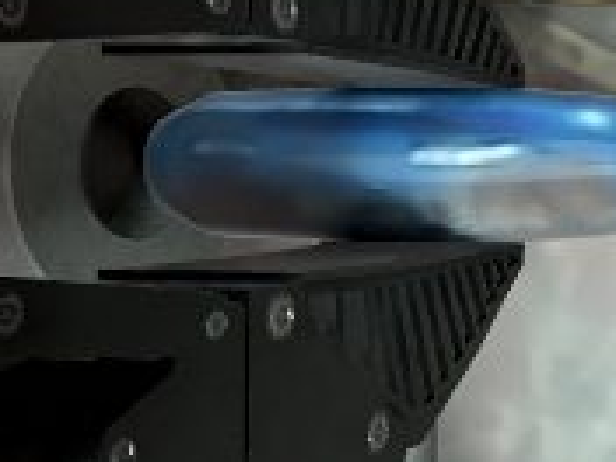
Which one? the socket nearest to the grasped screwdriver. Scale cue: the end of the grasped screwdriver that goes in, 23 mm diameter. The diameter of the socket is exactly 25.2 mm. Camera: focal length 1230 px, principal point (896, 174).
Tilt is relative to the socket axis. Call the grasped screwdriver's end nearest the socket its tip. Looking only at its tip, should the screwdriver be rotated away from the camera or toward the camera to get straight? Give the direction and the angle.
Away from the camera, 2°
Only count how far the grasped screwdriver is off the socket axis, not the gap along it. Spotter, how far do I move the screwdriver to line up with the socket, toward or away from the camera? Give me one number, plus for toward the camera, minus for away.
-4.3 mm
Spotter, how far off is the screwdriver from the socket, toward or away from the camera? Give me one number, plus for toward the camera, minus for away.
+4.3 mm
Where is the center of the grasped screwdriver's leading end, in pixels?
(169, 162)
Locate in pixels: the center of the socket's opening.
(139, 162)
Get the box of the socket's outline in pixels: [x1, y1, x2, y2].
[78, 85, 192, 240]
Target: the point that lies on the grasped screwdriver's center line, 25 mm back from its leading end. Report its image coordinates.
(318, 165)
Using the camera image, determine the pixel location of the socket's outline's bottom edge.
(138, 240)
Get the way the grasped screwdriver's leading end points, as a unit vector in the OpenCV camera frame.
[-1.00, -0.02, 0.08]
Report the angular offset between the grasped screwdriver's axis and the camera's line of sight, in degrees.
55°
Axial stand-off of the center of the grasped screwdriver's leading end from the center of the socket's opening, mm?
8.8 mm
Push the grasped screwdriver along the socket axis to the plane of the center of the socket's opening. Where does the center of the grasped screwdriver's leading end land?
(119, 162)
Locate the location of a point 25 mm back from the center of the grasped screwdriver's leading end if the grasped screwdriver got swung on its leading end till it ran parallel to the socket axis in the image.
(314, 164)
